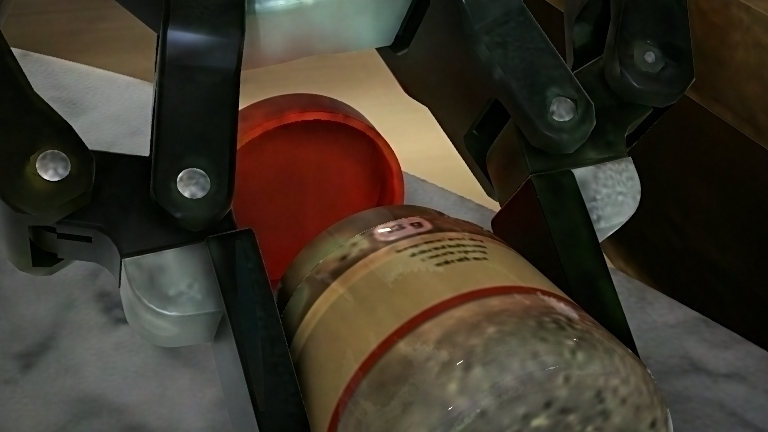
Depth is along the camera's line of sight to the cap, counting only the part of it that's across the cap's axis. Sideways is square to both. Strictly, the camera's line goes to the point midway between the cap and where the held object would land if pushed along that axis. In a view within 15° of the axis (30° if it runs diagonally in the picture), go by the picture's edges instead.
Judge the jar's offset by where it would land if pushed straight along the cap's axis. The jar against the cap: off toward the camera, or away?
toward the camera
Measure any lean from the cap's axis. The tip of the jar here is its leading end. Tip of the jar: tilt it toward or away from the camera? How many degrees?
Toward, 6°
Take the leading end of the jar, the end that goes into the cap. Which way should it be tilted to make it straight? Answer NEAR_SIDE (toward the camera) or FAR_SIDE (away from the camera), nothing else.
NEAR_SIDE
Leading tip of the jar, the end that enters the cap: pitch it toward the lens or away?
Toward the lens
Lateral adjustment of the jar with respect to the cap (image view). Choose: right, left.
Left
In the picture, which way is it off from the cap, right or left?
right
